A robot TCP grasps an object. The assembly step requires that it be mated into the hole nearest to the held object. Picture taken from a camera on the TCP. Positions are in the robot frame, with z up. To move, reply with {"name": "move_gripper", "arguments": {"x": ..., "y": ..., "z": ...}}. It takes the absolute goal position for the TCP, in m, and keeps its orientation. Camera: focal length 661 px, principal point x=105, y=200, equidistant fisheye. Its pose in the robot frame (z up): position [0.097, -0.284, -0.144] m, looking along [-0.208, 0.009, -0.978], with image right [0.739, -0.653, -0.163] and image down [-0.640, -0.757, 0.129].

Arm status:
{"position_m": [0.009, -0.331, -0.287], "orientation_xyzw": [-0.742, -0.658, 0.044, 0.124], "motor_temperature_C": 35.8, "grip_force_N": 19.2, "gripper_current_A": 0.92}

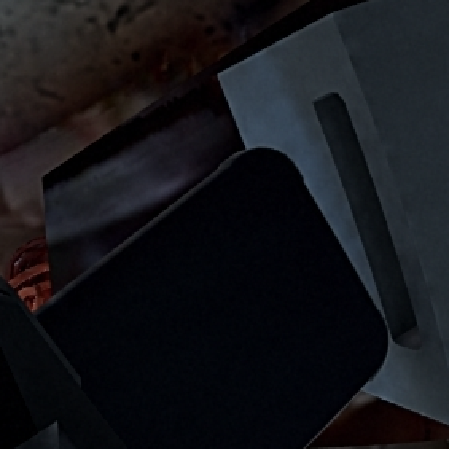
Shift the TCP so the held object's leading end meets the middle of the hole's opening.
{"name": "move_gripper", "arguments": {"x": 0.022, "y": -0.335, "z": -0.293}}
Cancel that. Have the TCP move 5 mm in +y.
{"name": "move_gripper", "arguments": {"x": 0.009, "y": -0.326, "z": -0.287}}
